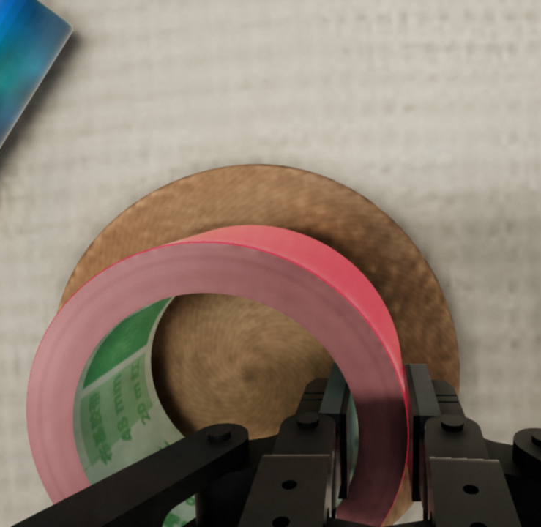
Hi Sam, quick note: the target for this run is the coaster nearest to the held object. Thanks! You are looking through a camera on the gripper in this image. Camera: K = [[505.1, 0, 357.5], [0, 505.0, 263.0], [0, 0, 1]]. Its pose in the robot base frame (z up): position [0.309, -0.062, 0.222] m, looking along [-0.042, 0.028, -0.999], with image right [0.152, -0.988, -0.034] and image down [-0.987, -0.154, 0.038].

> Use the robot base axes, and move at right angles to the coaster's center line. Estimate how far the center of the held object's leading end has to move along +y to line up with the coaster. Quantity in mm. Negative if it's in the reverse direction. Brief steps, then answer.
Move right ≈ -5.3 mm, along [0.15, -0.99, 0.00]
Move down in the image ≈ 5.2 mm, along [-0.99, -0.15, 0.00]
y: -5.3 × -0.99 + 5.2 × -0.15 = 4.5 mm
Final answer: 4.5

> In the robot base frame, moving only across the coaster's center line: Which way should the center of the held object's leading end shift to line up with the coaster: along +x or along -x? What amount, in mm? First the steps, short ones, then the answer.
Move right ≈ -5.3 mm, along [0.15, -0.99, 0.00]
Move down in the image ≈ 5.2 mm, along [-0.99, -0.15, 0.00]
x: -5.3 × 0.15 + 5.2 × -0.99 = -5.9 mm
Final answer: -x, 5.9 mm

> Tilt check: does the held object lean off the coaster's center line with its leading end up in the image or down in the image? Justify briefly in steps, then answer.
Leading end at [256, 369]
30 mm back along its center line: [232, 407]
If it were straight, that would be at [232, 394]
The difference has a component of 12.9 px down in the image
At about 3.39 px/mm, that's 12.9 / 3.39 = 3.8 mm
Its tail end leans asin(3.8 / 30) = 7° that way, so its leading end points up in the image
Final answer: Up

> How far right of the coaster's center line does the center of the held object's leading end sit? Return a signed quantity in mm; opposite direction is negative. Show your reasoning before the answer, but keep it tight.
Leading end at [256, 369], coaster at [251, 373]
Gap along the axis ≈ 14.0 mm
Pushed straight on, it lands at [265, 360]
Its miss has a component of 13.9 px right
Scale that way ≈ 2.62 px/mm
Offset = 13.9 / 2.62 = 5.3 mm
Final answer: 5.3

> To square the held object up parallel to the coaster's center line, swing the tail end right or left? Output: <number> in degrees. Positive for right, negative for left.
1

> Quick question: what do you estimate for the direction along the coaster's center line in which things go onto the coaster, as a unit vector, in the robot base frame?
[0.00, 0.00, -1.00]

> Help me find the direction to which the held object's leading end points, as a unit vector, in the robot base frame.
[0.13, 0.01, -0.99]

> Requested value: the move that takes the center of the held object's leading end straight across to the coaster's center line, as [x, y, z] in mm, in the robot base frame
[-6.0, 4.5, 0.0]

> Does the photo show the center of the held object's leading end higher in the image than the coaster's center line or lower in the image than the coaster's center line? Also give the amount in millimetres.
Higher, 5.2 mm
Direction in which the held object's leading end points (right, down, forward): [0.05, -0.16, 0.99]
